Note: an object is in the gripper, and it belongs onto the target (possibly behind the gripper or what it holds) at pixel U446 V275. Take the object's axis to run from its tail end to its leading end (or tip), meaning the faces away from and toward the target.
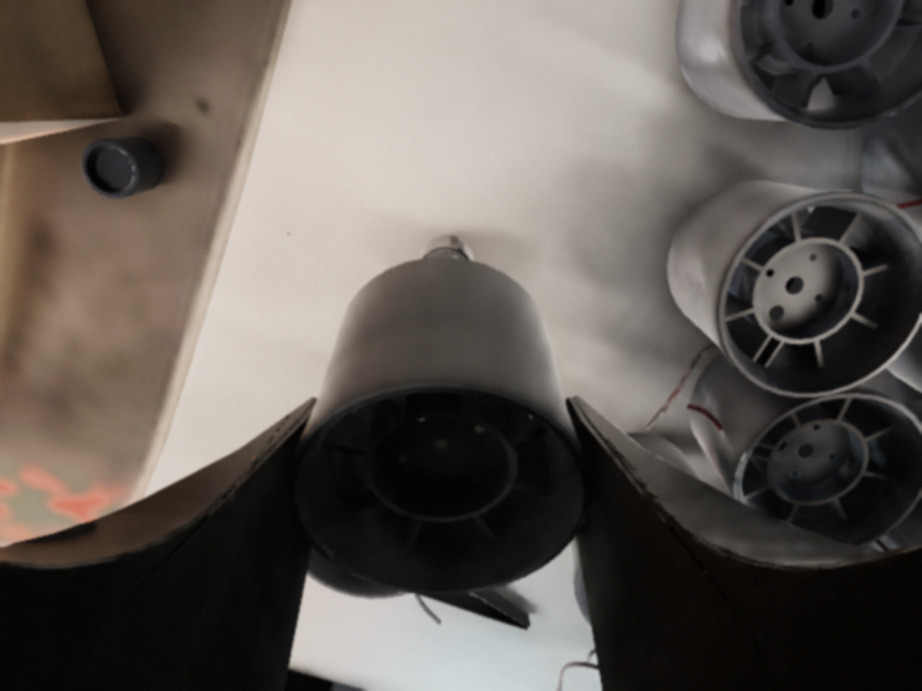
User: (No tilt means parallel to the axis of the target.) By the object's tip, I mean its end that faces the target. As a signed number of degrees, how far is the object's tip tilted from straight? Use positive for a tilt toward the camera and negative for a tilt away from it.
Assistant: +14°

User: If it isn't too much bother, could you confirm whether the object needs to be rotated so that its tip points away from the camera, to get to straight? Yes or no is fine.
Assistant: Yes
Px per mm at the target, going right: 3.3

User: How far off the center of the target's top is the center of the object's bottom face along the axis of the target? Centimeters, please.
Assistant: Unclear from nearly end-on: about 2.70 to 4.90 cm. A side view would settle it.
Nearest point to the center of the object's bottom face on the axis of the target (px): (443, 319)

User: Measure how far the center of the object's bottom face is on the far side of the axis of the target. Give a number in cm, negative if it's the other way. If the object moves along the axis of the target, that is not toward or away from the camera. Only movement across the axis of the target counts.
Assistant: 0.80

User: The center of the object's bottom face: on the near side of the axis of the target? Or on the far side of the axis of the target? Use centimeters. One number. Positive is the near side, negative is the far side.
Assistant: -0.80
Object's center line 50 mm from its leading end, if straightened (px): (438, 450)
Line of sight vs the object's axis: 35 degrees
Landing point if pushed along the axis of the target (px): (445, 300)
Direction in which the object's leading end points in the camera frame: [-0.01, -0.57, 0.82]
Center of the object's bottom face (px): (443, 350)
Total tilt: 14 degrees
